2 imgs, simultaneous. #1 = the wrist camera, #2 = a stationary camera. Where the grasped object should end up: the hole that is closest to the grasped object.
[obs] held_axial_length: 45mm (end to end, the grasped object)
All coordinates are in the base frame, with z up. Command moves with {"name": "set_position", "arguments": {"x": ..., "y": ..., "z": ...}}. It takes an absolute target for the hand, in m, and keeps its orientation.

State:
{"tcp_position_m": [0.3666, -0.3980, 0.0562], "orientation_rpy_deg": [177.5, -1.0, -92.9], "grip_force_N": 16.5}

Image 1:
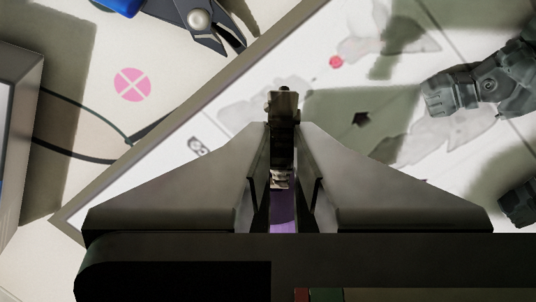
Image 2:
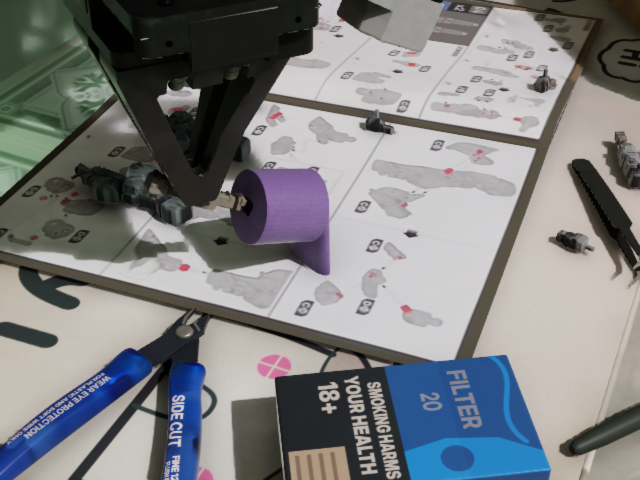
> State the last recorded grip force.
16.5 N
